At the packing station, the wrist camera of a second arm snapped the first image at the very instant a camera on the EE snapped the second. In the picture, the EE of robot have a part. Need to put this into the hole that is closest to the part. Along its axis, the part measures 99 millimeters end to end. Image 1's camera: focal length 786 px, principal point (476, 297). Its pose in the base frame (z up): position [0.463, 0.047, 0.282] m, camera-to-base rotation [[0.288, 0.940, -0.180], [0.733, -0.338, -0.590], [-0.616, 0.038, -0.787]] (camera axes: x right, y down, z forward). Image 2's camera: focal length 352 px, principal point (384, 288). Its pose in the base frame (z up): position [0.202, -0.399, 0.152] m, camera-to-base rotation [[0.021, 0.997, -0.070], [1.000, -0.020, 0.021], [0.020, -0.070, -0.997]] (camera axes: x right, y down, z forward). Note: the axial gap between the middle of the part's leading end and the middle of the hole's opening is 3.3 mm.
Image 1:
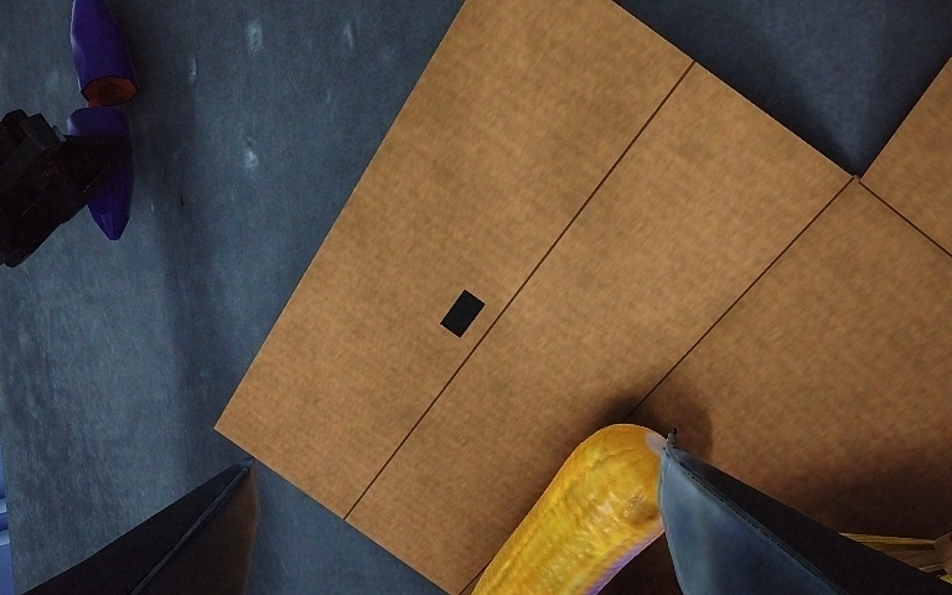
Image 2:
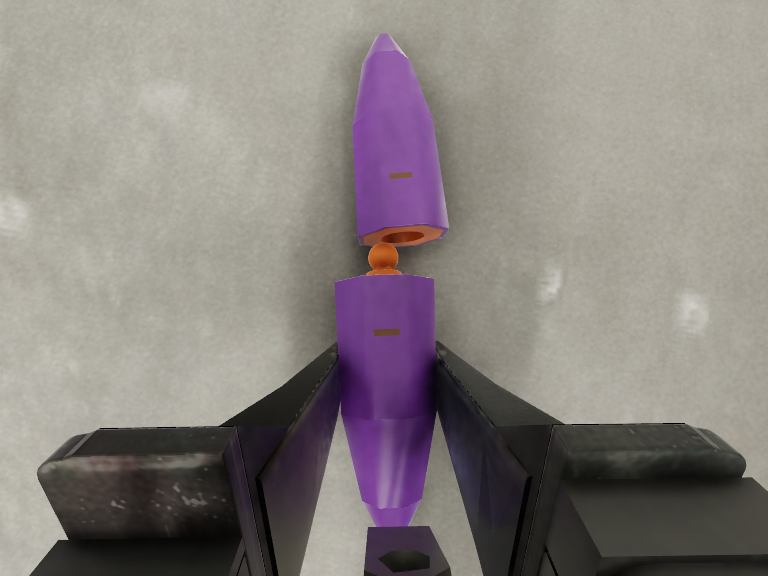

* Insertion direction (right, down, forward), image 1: [-0.32, -0.92, 0.24]
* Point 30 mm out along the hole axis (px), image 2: (409, 314)
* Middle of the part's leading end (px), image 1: (95, 100)
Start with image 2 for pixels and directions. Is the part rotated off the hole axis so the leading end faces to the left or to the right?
Right
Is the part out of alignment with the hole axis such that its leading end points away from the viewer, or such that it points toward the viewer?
Away
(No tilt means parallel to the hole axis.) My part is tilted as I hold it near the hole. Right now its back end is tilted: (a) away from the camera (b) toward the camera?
b
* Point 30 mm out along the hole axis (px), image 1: (120, 130)
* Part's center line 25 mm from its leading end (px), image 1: (100, 133)
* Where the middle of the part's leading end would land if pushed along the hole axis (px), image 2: (382, 234)
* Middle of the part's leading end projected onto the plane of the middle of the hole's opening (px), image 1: (94, 95)
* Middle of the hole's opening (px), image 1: (110, 91)
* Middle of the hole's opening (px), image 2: (402, 237)
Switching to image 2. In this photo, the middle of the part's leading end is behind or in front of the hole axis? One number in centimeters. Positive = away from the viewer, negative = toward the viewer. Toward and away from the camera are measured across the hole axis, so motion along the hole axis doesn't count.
-0.77
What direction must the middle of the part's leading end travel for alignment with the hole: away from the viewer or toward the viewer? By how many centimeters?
Away, 0.77 cm
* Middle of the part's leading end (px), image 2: (382, 243)
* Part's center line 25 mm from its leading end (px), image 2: (385, 311)
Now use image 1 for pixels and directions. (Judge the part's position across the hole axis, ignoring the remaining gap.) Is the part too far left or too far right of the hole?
left
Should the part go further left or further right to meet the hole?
right
